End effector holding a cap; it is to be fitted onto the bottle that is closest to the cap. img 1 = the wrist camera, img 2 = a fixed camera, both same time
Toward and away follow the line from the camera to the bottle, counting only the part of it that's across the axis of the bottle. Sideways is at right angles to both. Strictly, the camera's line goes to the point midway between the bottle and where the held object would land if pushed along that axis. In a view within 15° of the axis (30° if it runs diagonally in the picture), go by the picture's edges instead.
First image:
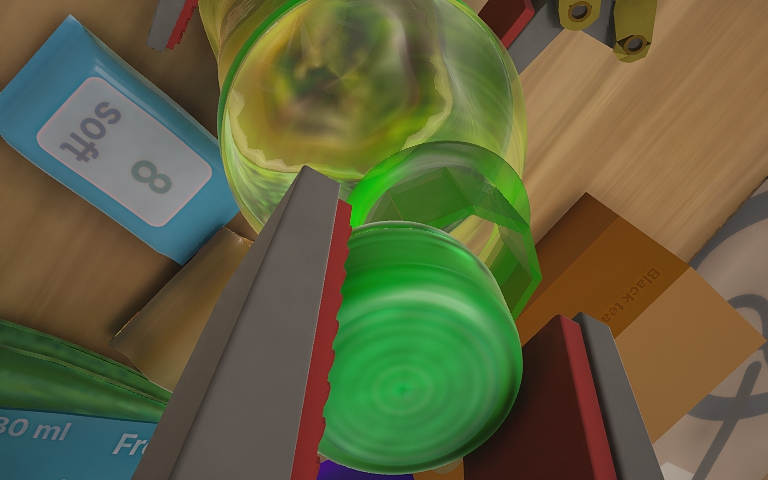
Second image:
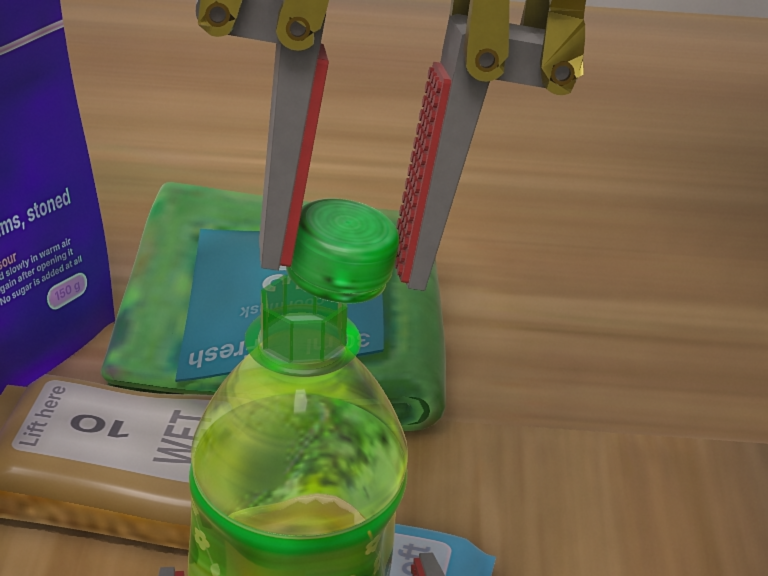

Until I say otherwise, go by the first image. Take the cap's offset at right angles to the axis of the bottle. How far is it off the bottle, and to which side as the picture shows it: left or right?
11 mm to the left
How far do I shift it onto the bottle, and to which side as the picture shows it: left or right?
11 mm to the right
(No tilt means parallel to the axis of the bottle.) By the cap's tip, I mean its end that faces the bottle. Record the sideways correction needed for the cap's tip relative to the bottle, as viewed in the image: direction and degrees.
Left, 7°
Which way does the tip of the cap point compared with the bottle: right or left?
Right
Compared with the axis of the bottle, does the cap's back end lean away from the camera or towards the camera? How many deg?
Towards, 6°
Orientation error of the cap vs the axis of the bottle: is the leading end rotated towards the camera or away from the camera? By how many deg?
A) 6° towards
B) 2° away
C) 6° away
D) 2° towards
C
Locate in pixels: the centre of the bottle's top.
(462, 282)
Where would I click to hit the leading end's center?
(390, 312)
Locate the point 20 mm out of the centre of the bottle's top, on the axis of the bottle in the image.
(515, 370)
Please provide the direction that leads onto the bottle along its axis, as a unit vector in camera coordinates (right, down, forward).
[-0.22, -0.47, 0.85]
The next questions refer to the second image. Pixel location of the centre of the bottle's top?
(304, 298)
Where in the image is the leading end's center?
(335, 275)
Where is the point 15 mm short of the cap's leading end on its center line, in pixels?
(346, 229)
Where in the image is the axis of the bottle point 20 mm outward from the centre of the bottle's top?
(305, 237)
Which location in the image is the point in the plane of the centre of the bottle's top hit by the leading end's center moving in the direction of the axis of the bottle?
(335, 283)
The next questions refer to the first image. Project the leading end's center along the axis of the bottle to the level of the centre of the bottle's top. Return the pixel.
(385, 300)
